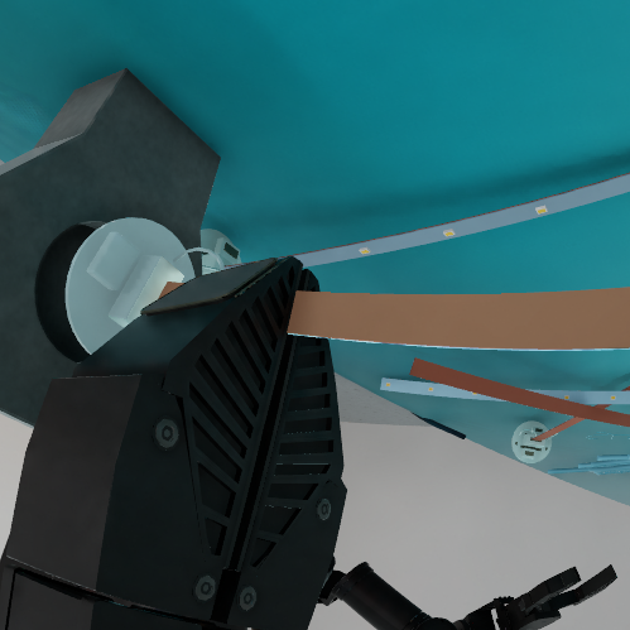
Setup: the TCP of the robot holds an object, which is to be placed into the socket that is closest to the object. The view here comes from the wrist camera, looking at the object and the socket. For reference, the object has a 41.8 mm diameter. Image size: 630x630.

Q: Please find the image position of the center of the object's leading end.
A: (132, 293)

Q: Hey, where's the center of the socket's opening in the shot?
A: (99, 293)

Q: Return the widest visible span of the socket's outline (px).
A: 146 px

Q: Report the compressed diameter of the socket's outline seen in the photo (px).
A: 120 px

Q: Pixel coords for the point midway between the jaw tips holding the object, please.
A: (254, 283)

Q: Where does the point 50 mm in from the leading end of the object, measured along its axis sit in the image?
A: (268, 308)

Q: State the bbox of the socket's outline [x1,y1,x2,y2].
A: [35, 220, 154, 366]

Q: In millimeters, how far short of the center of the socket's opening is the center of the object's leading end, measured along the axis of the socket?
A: 16.6 mm

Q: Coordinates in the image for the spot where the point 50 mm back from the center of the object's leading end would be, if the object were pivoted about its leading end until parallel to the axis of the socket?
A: (279, 291)

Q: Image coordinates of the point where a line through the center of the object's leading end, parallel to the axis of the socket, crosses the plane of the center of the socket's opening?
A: (96, 293)

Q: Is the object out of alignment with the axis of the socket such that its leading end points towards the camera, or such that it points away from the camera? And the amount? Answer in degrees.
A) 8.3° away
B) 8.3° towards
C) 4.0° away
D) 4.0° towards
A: C

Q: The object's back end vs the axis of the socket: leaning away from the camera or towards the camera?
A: Towards

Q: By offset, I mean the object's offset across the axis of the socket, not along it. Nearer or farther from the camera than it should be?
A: nearer

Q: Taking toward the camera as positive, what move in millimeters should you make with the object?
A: -0.8 mm

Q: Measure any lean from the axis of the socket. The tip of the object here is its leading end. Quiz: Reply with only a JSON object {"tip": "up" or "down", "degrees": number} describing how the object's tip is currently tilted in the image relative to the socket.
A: {"tip": "up", "degrees": 3.9}
